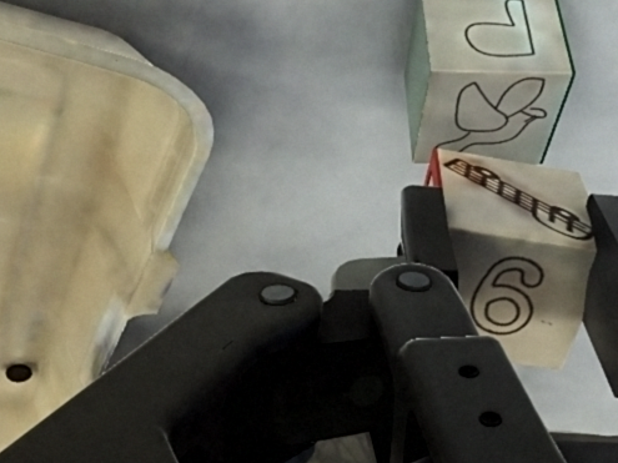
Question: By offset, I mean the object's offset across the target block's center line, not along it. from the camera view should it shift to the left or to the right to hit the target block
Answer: to the right
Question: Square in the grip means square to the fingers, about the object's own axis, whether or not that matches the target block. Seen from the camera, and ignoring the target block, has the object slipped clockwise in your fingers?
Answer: Yes
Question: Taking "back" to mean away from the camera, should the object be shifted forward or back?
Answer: forward
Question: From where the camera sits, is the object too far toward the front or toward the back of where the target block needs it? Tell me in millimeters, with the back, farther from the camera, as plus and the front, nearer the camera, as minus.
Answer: +2.3 mm
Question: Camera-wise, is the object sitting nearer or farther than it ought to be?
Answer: farther
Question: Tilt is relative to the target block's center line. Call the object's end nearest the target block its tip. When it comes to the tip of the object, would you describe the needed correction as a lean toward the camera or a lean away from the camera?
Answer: Toward
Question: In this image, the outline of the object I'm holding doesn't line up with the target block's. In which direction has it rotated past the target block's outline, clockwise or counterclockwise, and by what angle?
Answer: Clockwise, 6°.
